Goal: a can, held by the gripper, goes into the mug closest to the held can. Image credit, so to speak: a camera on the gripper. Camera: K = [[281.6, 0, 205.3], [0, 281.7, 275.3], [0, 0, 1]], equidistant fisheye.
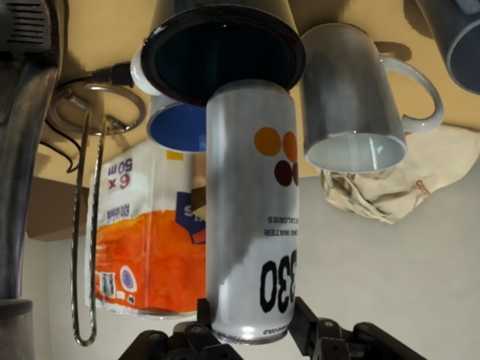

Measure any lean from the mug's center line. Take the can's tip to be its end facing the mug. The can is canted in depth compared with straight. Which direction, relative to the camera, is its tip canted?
Toward the camera

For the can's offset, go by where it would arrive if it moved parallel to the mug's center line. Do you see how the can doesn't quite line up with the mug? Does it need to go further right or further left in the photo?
It needs to go further left.

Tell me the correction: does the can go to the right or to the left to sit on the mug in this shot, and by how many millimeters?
To the left, 16 millimeters

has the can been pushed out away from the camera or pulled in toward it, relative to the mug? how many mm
pushed out away from the camera, 8 mm

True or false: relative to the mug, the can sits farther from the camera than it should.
True
